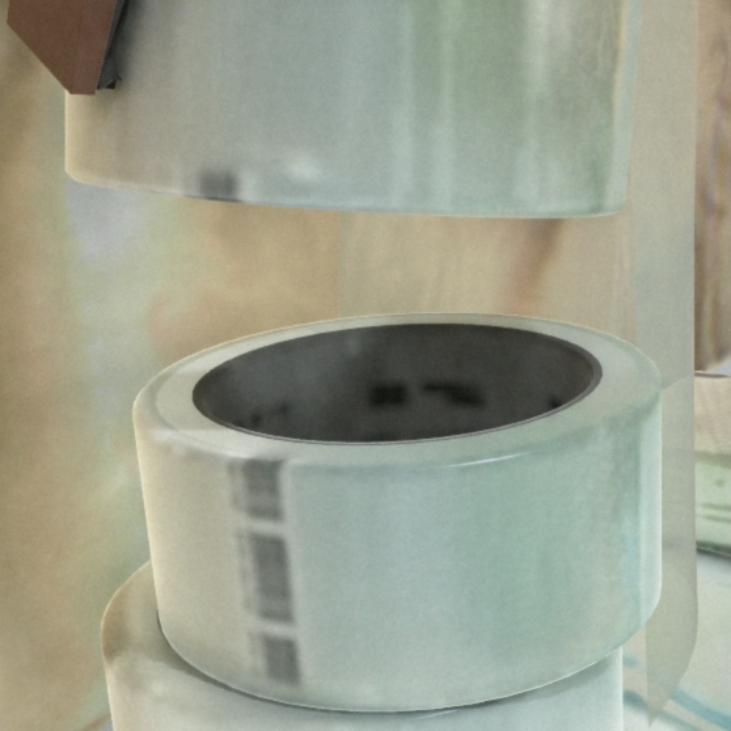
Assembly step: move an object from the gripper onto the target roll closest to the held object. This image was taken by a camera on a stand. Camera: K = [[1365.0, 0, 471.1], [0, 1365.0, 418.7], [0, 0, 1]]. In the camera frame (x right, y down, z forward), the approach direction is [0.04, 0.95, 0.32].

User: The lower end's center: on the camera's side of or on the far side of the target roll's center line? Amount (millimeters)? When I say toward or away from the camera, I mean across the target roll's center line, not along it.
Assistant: 6 mm to the far side
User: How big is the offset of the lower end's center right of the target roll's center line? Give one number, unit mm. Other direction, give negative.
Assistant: -7
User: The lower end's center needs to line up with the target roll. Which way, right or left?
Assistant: Right
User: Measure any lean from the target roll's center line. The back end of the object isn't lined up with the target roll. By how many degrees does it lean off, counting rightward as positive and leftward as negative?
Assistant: +7°
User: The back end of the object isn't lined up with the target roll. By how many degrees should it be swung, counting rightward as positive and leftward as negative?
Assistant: -7°
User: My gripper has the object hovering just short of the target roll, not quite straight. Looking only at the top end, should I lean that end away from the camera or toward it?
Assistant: Toward the camera.
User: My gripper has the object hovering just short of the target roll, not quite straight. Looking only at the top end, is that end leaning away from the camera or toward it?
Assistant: Away from the camera.
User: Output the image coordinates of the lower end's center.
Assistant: (350, 191)
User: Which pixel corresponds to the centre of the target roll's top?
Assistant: (398, 375)
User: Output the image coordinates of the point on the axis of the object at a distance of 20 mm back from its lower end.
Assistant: (355, 86)
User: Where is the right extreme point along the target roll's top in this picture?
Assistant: (656, 358)
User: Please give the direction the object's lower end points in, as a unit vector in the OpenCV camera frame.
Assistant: [-0.07, 0.97, 0.22]
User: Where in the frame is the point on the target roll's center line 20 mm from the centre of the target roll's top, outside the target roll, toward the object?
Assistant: (391, 278)
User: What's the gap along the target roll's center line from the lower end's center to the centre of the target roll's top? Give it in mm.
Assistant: 36 mm
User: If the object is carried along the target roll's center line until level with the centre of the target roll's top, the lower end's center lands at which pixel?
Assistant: (363, 369)
